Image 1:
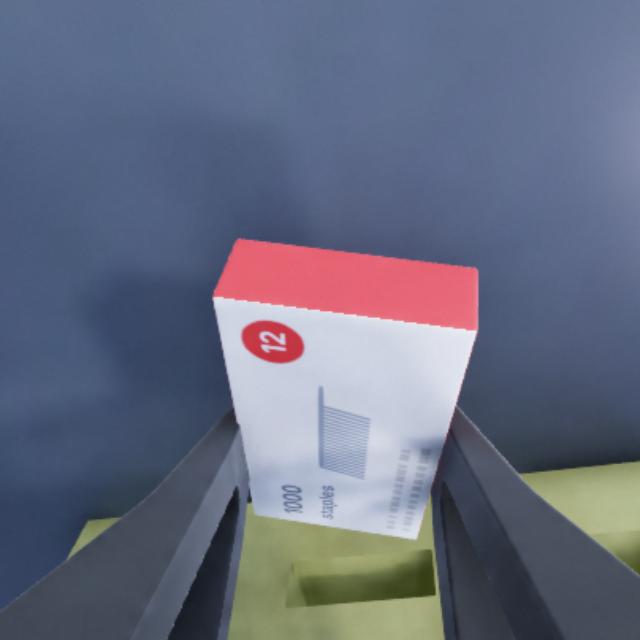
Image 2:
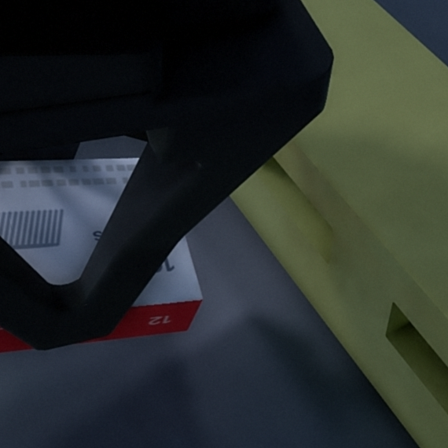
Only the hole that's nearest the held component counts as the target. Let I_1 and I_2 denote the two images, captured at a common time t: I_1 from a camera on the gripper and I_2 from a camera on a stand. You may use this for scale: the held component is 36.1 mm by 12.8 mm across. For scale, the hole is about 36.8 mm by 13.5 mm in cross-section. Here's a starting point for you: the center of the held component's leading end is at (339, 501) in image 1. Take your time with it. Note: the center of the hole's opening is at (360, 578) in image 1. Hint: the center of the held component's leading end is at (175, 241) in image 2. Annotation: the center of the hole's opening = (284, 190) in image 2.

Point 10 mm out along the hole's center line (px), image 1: (353, 551)
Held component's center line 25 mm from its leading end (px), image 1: (342, 442)
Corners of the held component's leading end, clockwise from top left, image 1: (267, 464), (420, 487), (416, 540), (253, 515)
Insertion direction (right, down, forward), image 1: [0.18, 0.85, 0.50]
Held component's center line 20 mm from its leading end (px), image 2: (80, 248)
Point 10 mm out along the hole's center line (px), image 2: (245, 208)
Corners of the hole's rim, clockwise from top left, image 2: (241, 118), (333, 228), (329, 266), (243, 158)
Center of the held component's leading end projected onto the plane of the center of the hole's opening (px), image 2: (284, 189)
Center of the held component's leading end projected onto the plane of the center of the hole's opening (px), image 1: (360, 578)

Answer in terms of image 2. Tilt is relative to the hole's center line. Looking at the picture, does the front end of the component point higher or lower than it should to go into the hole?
lower

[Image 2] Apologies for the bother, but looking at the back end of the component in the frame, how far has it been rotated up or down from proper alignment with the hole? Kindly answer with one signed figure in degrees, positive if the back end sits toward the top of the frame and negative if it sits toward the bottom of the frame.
+21°

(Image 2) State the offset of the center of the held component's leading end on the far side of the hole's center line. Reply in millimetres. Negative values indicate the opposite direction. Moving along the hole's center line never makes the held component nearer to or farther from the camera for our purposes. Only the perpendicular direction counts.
-0.2

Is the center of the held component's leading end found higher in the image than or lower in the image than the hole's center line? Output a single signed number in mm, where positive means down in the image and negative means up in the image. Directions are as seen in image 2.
-0.1

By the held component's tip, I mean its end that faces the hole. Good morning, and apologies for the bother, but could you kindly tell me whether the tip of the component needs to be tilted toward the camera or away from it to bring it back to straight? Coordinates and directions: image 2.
Toward

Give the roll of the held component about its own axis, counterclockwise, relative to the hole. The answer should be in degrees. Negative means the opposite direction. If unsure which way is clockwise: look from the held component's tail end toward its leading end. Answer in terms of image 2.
-7

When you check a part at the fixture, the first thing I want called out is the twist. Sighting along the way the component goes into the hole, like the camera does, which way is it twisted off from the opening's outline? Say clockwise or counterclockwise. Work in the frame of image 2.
clockwise
